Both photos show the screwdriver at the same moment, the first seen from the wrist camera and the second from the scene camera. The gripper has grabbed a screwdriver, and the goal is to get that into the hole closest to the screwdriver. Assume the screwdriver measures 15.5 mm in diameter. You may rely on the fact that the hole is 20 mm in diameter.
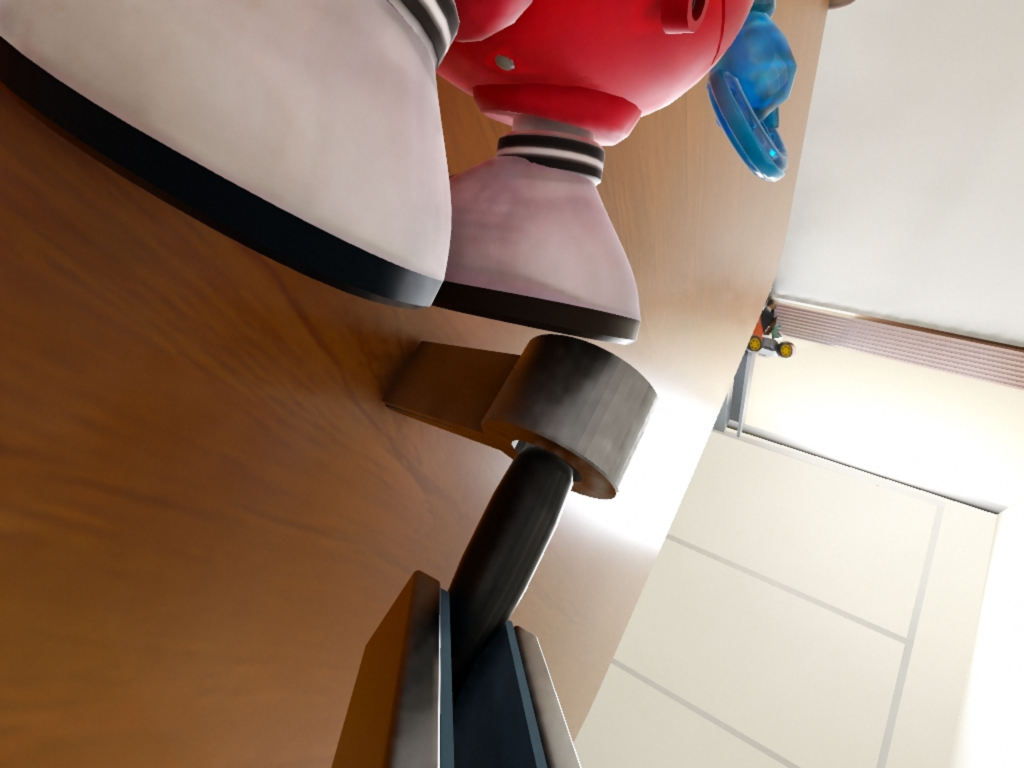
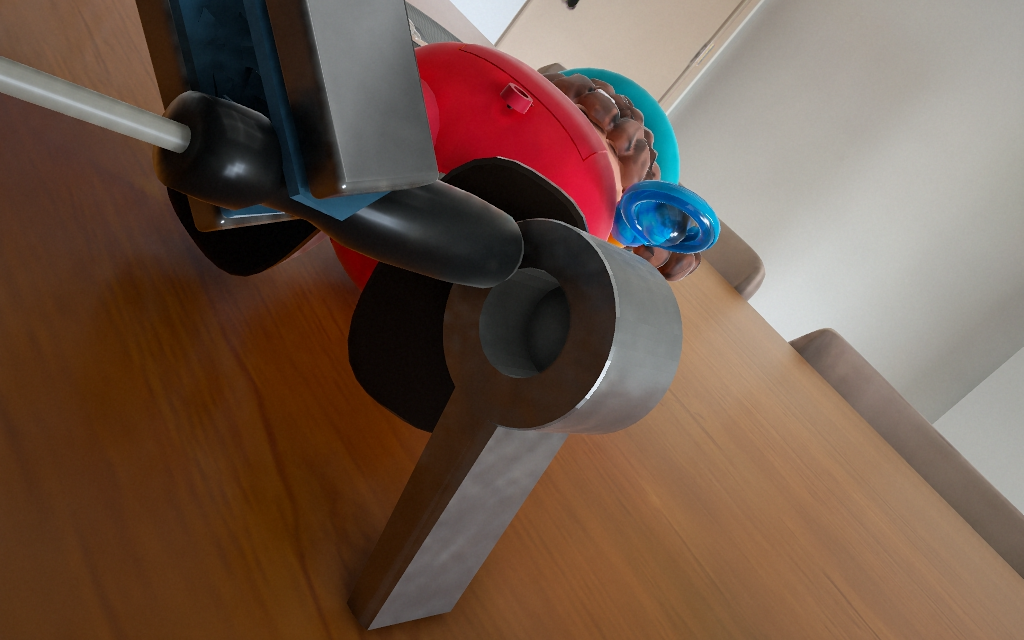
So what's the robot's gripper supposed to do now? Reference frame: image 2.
Move the screwdriver 11 mm toward the bottom of the picture and 8 mm nearer to the camera. Then slide it straight in.
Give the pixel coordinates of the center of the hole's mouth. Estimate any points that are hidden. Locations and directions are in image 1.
(546, 461)
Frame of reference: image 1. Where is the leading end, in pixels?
(551, 455)
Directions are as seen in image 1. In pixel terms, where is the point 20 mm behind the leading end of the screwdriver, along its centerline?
(511, 535)
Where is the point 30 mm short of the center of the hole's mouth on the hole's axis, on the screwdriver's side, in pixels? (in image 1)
(488, 571)
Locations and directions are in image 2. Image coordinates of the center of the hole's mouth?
(522, 322)
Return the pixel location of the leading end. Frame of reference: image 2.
(500, 253)
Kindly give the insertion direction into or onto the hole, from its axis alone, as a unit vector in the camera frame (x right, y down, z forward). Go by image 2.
[0.59, 0.14, 0.80]
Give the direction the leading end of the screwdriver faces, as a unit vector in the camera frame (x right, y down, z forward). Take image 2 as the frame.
[0.56, 0.14, 0.82]
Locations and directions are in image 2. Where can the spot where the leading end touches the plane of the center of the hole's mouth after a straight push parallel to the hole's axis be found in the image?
(505, 255)
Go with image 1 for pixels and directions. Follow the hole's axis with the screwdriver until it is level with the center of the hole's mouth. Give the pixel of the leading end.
(554, 449)
